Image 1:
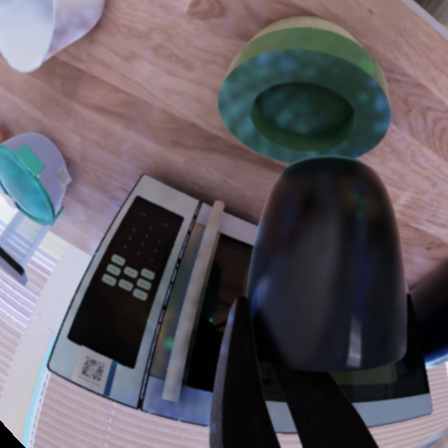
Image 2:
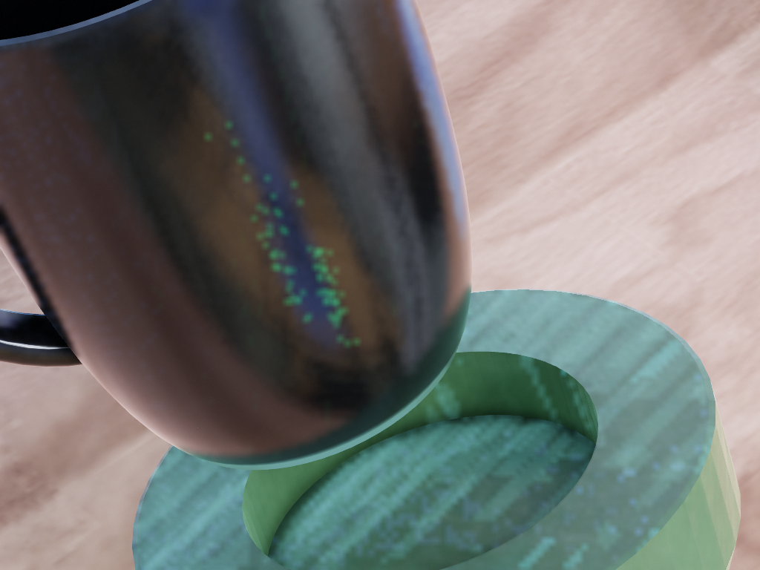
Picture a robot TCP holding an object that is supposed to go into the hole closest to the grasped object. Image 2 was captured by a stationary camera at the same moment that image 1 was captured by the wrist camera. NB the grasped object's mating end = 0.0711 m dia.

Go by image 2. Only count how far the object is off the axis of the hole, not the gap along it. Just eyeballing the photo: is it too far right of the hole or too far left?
It's too far left.

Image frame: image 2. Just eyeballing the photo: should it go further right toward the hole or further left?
It should go further right.

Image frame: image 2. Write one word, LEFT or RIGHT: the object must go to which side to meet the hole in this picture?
RIGHT

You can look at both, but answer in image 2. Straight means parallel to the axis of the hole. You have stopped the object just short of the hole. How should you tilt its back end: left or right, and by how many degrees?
Right, 4.2°

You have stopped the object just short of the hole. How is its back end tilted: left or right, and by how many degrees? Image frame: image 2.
Left, 4.2°

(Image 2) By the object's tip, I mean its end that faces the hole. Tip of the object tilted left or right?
Right

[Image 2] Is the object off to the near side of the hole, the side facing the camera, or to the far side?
near

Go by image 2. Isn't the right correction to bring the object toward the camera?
No

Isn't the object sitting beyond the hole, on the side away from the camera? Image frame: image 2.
No

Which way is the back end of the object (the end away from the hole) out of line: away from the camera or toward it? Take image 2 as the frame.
Toward it
